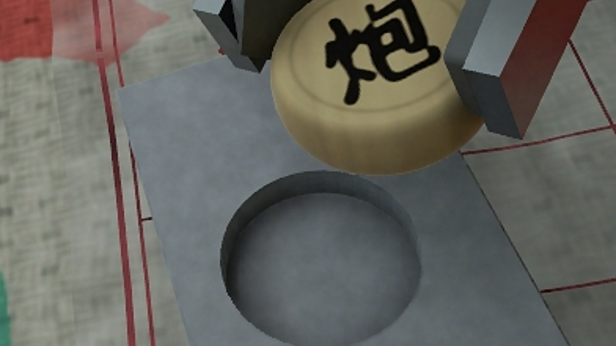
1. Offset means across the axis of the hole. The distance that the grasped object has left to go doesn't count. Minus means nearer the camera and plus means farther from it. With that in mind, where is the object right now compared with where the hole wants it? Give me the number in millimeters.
+8 mm
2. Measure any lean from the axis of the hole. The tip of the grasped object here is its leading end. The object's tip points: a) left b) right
b
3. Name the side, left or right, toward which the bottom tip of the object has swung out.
right
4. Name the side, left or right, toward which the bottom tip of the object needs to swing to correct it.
left
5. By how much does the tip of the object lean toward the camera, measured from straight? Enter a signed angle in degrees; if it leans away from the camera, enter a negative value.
5°
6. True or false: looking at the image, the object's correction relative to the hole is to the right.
False
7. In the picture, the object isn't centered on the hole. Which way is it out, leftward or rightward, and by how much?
Rightward, 11 mm
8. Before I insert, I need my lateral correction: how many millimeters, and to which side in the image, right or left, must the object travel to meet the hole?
11 mm, left
